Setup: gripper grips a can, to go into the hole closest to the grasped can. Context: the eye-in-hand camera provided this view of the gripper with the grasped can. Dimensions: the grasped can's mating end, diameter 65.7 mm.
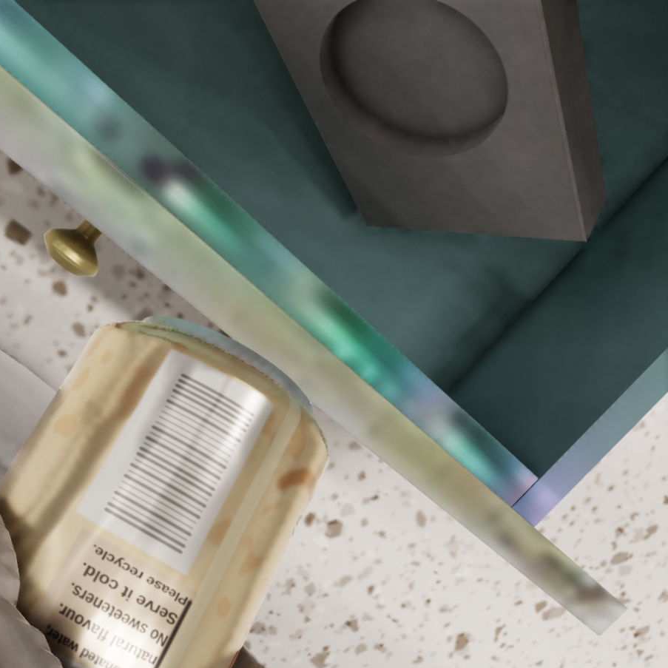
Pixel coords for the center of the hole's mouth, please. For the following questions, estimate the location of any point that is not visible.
(407, 83)
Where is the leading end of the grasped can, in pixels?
(225, 369)
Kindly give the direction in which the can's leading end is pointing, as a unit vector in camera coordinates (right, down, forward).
[0.48, -0.83, 0.28]
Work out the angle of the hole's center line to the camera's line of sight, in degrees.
46°
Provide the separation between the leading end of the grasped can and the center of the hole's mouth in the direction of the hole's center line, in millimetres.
137 mm
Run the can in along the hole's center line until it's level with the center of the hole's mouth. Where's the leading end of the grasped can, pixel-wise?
(451, 13)
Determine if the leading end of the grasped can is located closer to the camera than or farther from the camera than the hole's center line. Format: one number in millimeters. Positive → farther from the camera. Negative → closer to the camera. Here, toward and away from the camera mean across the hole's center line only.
-33
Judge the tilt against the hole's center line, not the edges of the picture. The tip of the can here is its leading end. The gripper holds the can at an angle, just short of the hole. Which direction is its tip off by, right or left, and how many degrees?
Left, 3 degrees
